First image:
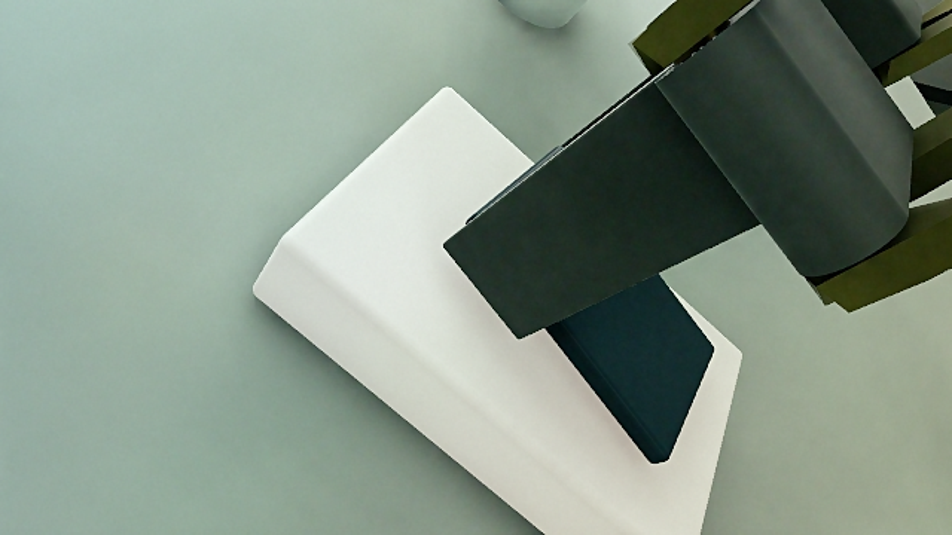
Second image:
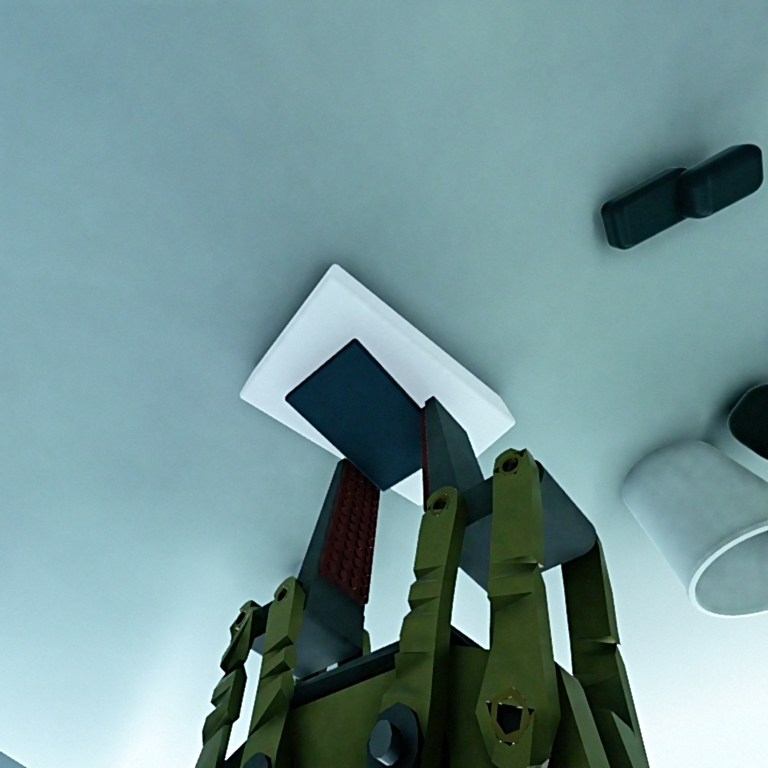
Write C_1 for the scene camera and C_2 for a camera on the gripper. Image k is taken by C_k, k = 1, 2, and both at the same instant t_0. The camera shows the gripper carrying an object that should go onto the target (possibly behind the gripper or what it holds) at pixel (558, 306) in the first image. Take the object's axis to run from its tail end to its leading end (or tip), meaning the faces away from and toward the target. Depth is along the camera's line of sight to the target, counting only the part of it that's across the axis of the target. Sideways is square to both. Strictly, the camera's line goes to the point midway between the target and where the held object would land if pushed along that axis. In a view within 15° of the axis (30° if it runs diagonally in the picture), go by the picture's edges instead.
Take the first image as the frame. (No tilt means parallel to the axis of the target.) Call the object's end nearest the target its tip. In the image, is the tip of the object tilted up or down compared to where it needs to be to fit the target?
up
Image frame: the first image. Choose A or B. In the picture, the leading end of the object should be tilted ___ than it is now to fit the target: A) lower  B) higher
A
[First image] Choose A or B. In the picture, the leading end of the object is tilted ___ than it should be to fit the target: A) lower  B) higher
B
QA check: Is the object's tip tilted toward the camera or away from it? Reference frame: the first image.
The tip is tilted 6° toward the camera.
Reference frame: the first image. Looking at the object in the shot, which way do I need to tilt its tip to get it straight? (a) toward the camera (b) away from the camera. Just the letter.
b
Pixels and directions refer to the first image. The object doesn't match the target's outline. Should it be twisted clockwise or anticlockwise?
anticlockwise
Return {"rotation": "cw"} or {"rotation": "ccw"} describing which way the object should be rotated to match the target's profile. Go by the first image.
{"rotation": "ccw"}
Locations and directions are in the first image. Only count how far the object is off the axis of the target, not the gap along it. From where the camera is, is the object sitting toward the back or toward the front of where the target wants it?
back
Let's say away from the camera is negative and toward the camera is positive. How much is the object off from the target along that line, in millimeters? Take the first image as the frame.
-4.2 mm
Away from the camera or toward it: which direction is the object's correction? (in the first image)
Toward the camera.
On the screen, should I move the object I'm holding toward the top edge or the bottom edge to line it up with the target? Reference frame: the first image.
top
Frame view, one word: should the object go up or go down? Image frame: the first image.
up
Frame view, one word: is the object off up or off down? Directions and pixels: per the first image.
down
